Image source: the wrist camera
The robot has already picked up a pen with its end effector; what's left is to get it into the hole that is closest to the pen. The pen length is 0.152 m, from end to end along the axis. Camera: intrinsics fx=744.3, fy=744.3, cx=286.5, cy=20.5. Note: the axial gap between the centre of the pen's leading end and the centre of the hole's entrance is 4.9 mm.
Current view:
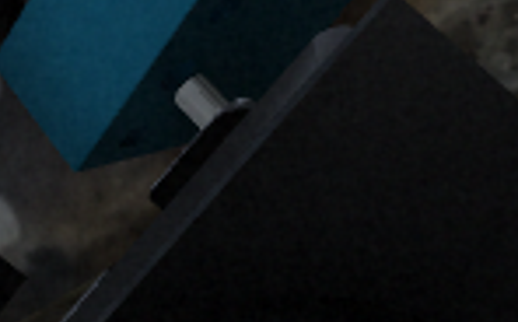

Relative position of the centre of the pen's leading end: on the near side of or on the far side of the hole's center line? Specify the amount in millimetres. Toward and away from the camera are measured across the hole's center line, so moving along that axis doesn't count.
Hard to tell from this view: probably between 4 mm to the near side and 6 mm to the far side. I'd look again from closer, or from another side.

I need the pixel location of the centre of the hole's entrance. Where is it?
x=178, y=75

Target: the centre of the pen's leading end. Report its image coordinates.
x=190, y=88

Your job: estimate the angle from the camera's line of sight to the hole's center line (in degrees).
66°

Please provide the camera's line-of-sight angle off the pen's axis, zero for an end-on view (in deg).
67°

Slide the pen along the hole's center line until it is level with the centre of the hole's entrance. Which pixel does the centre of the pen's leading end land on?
x=178, y=75

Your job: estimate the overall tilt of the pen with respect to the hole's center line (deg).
2°
